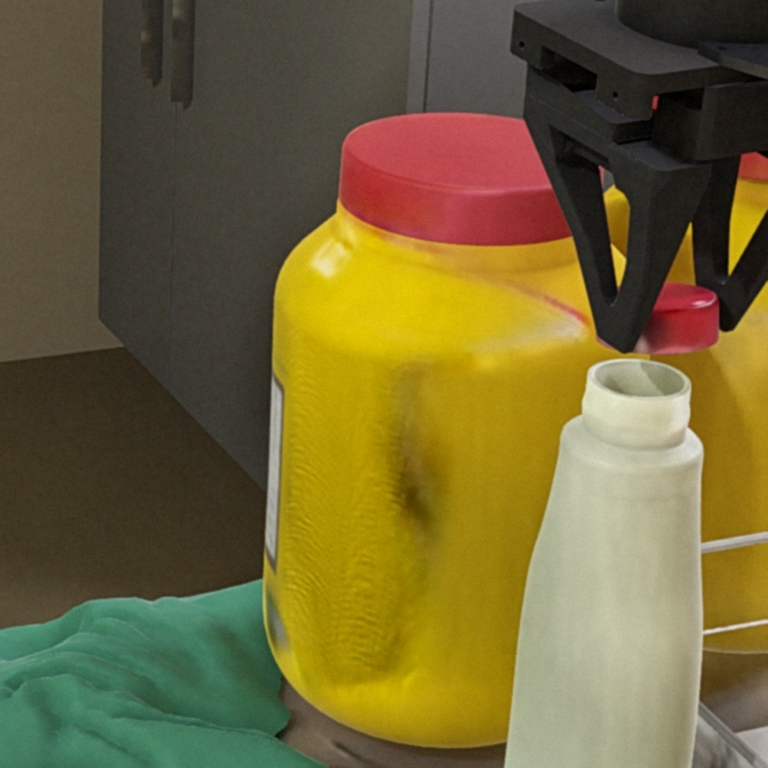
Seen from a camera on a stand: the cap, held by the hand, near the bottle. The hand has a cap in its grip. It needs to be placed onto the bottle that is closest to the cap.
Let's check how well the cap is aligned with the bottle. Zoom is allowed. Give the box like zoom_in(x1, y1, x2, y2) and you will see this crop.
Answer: zoom_in(528, 230, 768, 470)
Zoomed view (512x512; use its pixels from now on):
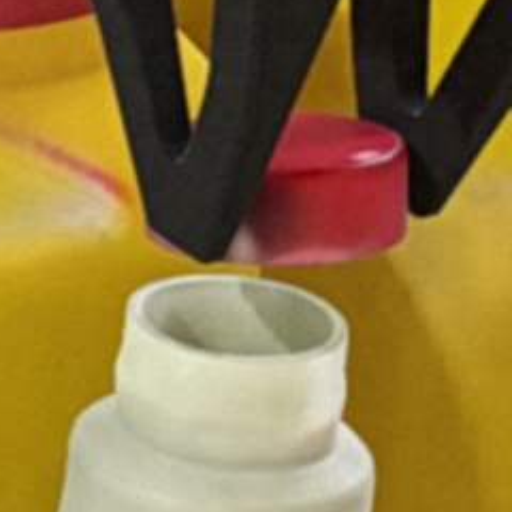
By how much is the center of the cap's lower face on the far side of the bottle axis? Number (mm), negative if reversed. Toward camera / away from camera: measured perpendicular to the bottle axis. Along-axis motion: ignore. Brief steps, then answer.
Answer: Lower end at (275,230), bottle at (237,316)
Gap along the axis ≈ 16.3 mm
Pushed straight on, it lands at (263,332)
Its miss has a component of 13.1 px to the near side
Scale that way ≈ 2.6 px/mm
Offset = 13.1 / 2.6 = 5.0 mm
Final answer: -5.0
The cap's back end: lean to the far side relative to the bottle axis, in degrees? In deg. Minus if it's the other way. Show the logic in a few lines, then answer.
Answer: If it were straight, the cap would be seen about 68° from end-on
It's seen about 74° from end-on
Its back end leans 74 - 68 = 6° to the far side, so its lower end points to the near side
Final answer: 6
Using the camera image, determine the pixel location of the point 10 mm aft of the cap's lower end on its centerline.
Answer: (276,164)
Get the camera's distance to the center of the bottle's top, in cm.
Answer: 74.0 cm
